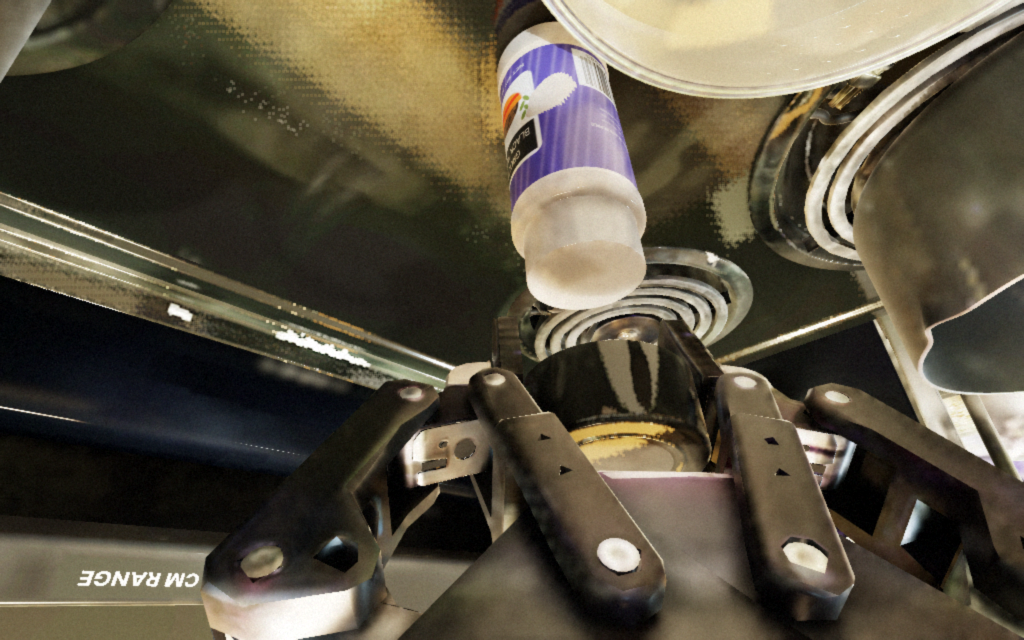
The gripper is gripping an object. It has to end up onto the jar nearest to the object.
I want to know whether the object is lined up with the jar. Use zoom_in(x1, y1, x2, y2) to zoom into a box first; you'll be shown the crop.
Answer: zoom_in(380, 90, 840, 550)
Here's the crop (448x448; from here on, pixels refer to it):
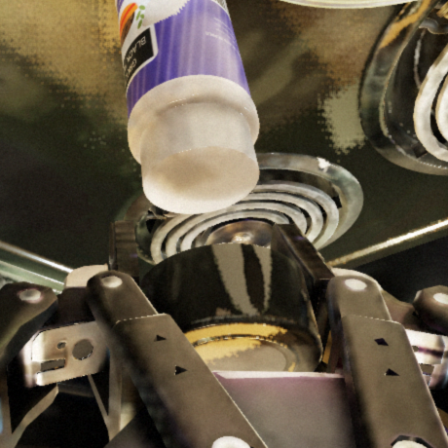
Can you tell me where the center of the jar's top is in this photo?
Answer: [200, 184]
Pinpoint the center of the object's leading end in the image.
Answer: [219, 294]
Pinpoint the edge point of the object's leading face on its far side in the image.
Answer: [225, 334]
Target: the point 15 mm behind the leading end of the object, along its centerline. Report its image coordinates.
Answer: [226, 345]
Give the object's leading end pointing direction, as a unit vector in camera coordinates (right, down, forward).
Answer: [-0.01, -0.76, 0.65]
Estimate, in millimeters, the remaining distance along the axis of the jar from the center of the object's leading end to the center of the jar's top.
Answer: 44 mm
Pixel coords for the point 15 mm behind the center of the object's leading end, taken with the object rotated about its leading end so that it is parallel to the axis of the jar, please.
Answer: [228, 349]
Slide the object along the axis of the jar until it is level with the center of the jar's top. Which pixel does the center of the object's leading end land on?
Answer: [197, 161]
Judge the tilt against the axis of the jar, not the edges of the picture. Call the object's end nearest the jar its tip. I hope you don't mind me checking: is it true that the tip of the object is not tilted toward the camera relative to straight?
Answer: Yes
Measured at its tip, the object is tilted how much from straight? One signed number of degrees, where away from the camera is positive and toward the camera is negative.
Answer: +11°
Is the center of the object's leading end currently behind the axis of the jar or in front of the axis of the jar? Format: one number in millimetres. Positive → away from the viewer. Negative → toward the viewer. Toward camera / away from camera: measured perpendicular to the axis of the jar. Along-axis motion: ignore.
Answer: -13
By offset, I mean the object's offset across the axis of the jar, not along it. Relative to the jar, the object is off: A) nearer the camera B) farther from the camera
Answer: A
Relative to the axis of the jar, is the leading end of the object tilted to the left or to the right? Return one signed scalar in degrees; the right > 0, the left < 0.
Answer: +1
